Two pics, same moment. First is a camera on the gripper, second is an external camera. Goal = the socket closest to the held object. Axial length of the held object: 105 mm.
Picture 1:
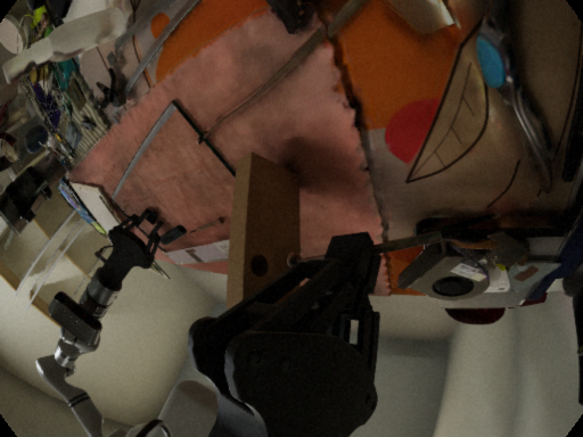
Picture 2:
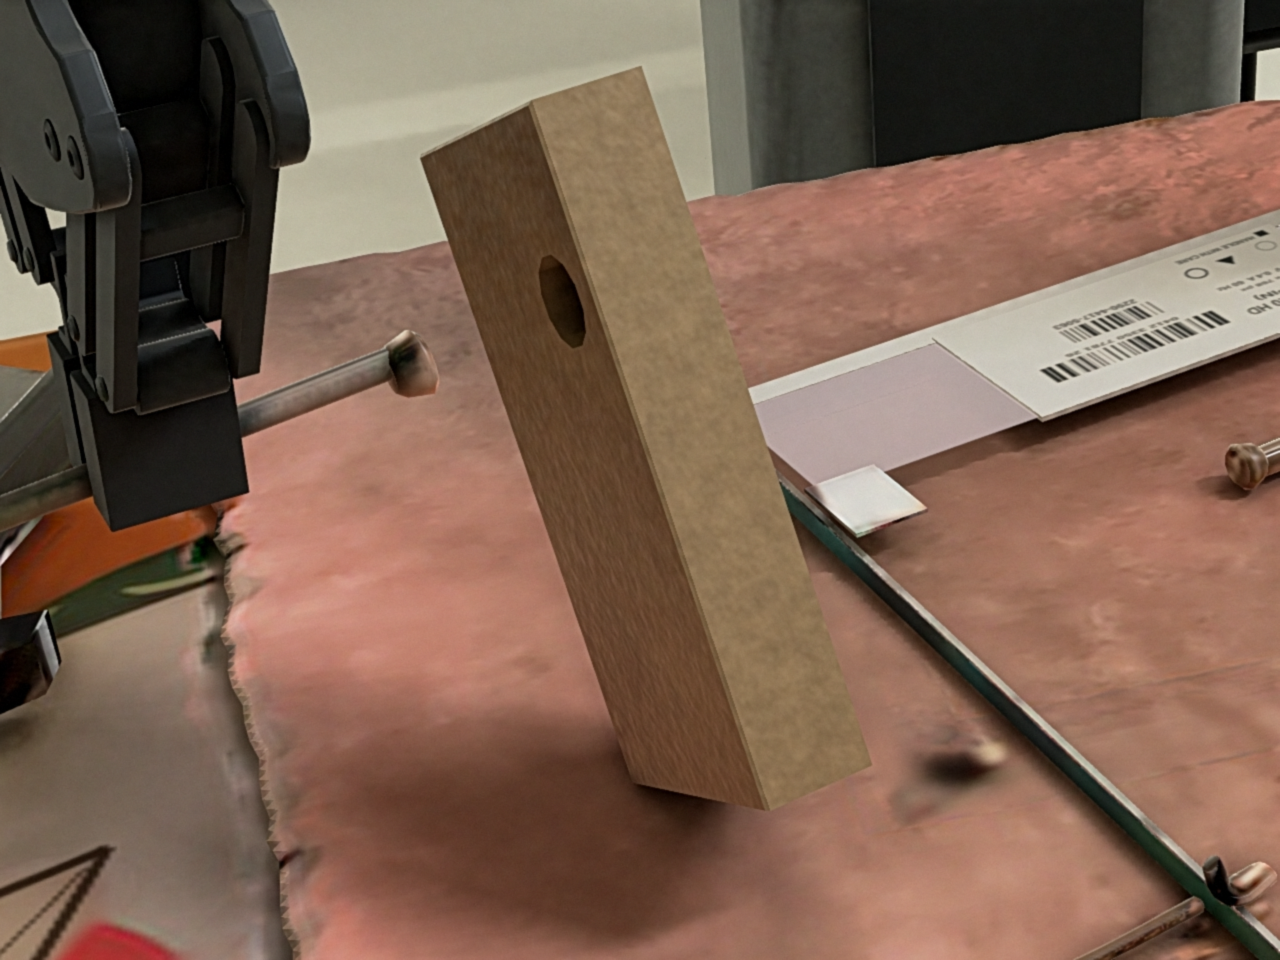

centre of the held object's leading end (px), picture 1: (291, 261)
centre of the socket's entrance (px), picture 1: (259, 265)
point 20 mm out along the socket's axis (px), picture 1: (284, 262)
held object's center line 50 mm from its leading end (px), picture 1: (379, 245)
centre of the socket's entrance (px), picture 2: (561, 301)
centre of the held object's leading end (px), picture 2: (427, 359)
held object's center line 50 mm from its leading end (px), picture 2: (71, 499)
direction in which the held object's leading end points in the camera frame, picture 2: [0.88, -0.37, 0.29]
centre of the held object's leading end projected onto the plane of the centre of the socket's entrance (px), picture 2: (545, 317)
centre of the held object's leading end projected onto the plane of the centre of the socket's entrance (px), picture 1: (269, 264)

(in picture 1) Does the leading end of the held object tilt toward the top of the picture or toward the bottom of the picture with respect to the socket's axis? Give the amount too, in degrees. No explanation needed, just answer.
down, 1°

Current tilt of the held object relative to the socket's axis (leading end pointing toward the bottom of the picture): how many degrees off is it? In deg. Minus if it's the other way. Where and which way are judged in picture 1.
1

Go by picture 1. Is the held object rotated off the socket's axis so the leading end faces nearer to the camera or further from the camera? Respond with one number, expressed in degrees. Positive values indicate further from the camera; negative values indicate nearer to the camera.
-5

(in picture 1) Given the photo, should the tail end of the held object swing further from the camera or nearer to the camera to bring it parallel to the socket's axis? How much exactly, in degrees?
nearer, 5°

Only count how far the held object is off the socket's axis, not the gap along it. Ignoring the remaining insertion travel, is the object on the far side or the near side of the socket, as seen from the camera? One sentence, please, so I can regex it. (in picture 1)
It is on the far side.
